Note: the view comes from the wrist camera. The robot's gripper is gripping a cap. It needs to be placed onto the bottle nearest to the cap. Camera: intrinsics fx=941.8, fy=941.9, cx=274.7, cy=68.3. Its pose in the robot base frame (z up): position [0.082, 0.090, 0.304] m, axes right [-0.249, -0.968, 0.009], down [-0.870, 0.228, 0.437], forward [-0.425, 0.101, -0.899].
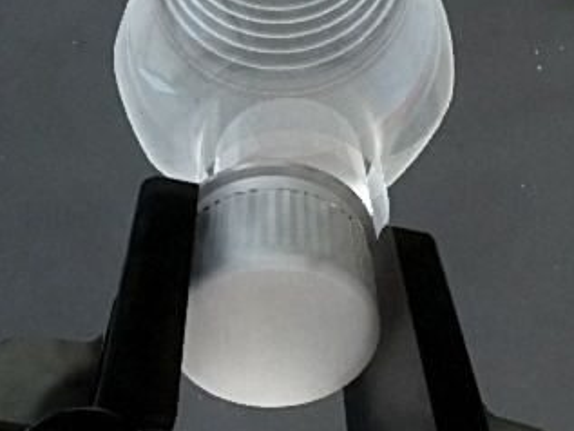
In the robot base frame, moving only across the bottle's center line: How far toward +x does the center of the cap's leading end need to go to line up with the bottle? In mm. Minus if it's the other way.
-0.6
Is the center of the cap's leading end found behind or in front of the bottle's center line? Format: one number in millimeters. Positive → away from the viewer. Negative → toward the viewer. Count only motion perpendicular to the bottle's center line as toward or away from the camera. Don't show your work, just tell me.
0.0
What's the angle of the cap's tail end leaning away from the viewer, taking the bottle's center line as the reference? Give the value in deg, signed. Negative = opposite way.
5
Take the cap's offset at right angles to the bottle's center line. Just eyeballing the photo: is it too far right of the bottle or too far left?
It's too far left.
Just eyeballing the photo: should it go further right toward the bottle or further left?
It should go further right.
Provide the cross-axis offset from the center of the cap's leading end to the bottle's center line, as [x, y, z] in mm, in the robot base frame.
[-0.6, -2.6, 0.0]
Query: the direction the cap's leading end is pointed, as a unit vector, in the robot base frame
[0.08, -0.02, -1.00]
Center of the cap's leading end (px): (271, 242)
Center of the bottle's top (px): (290, 215)
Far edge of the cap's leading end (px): (274, 318)
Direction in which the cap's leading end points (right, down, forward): [-0.01, -0.51, 0.86]
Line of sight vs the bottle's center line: 35°
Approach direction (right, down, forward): [-0.01, -0.44, 0.90]
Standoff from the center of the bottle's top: 6.1 mm
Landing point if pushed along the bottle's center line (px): (271, 215)
